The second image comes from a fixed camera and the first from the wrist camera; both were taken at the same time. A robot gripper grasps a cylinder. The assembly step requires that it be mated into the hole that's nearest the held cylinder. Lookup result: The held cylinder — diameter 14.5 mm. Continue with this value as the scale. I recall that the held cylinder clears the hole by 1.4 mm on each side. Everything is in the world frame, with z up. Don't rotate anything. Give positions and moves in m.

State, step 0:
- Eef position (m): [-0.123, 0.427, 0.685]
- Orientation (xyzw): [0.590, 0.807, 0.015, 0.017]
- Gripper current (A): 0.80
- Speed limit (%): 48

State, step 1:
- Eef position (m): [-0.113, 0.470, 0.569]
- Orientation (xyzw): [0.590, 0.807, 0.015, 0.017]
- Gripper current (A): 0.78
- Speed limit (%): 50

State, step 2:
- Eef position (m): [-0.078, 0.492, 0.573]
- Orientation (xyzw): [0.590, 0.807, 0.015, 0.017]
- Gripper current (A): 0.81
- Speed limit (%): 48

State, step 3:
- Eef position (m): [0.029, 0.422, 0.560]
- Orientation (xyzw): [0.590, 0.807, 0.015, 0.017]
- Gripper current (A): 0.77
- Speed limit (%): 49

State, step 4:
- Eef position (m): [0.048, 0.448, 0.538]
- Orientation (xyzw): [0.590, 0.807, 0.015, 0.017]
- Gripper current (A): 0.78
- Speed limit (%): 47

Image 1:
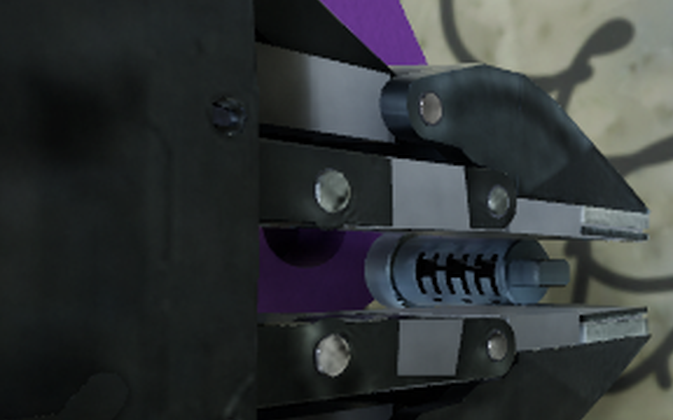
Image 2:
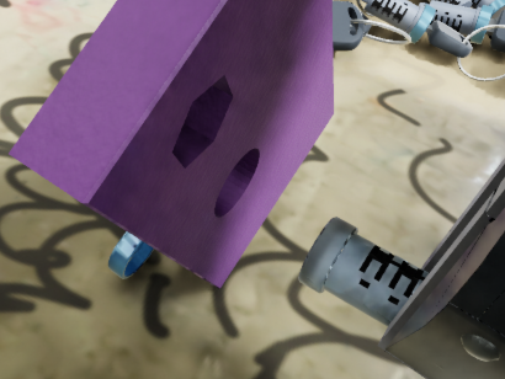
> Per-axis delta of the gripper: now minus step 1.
[0.161, -0.022, -0.031]

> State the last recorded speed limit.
47%

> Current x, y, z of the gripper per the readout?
[0.048, 0.448, 0.538]
